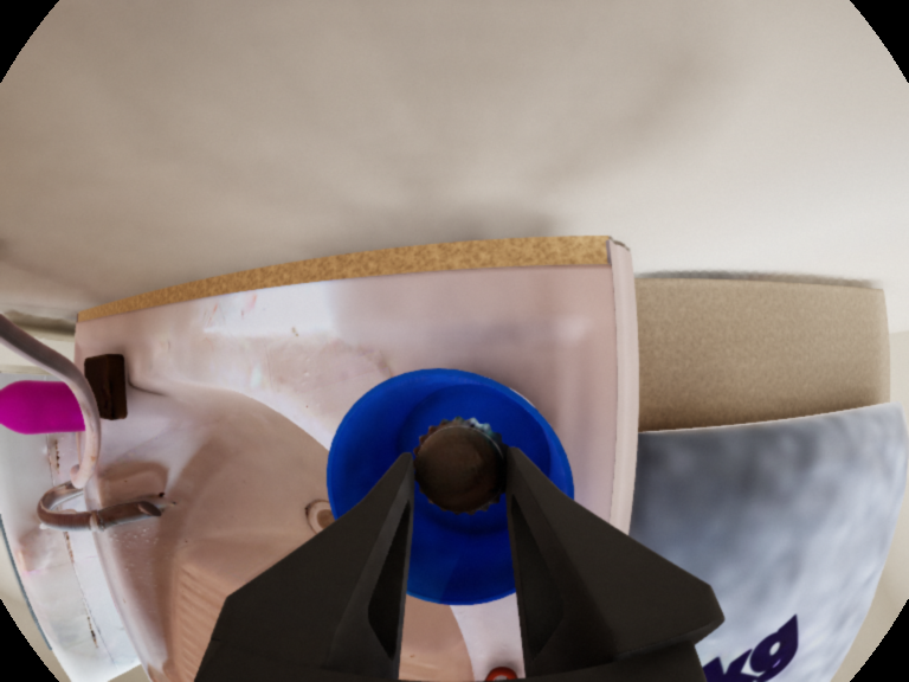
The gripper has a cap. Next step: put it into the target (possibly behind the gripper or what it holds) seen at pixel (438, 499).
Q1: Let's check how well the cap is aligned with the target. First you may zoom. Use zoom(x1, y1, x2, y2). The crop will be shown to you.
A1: zoom(220, 130, 710, 620)
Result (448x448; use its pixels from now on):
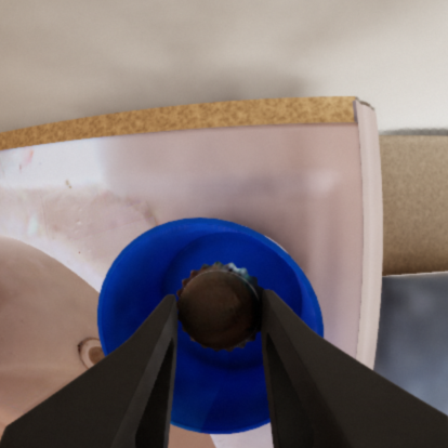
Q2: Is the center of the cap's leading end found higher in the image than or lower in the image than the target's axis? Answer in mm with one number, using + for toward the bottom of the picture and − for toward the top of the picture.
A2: -15
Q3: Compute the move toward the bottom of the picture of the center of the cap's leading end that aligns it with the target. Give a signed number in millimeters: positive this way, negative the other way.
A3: 15
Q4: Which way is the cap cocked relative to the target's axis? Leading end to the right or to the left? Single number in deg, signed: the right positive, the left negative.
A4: -2
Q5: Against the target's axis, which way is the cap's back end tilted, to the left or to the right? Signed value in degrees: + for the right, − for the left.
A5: 2
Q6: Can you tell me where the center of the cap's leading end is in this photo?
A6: (220, 308)
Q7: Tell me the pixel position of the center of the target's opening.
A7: (200, 337)
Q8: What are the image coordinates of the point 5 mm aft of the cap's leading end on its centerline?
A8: (218, 311)
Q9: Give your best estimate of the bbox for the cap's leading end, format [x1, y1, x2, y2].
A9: [174, 261, 268, 351]
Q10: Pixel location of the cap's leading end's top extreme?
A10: (220, 261)
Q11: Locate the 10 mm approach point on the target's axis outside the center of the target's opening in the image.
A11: (192, 346)
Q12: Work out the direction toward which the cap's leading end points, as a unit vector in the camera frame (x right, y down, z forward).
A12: [0.19, 0.11, 0.98]
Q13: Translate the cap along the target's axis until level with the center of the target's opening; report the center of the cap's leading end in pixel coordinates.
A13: (225, 302)
